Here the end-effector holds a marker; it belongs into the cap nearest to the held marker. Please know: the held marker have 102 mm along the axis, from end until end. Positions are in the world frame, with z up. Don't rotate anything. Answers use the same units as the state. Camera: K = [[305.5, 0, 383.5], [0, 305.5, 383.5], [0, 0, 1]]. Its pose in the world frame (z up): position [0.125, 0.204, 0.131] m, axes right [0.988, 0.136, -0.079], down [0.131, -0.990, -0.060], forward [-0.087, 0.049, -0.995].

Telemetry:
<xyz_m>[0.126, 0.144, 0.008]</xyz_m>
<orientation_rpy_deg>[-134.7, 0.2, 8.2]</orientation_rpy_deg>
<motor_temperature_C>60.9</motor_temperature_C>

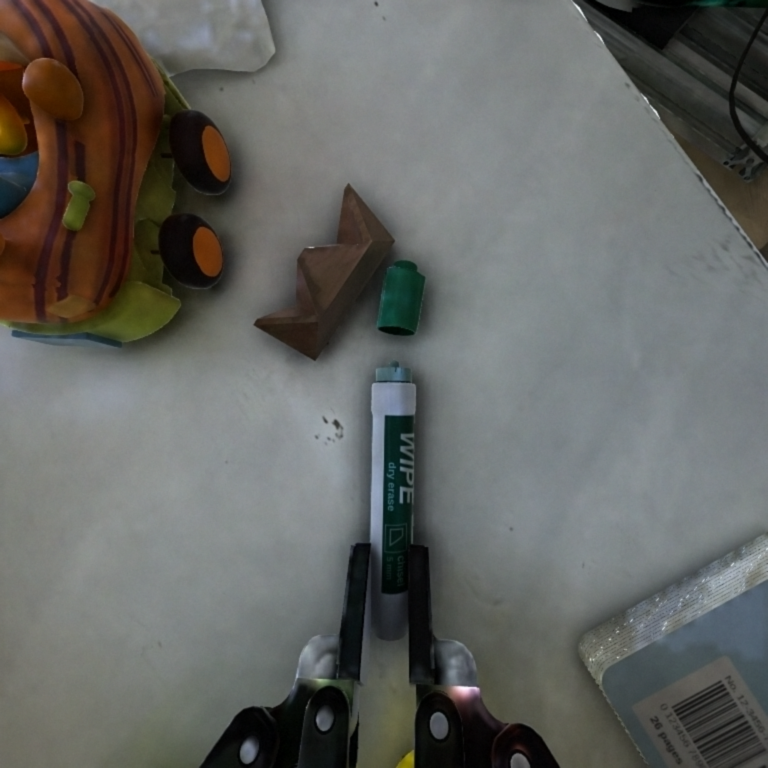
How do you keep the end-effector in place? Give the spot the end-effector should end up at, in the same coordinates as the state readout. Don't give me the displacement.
[0.126, 0.144, 0.008]
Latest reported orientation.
[-134.7, 0.2, 8.2]
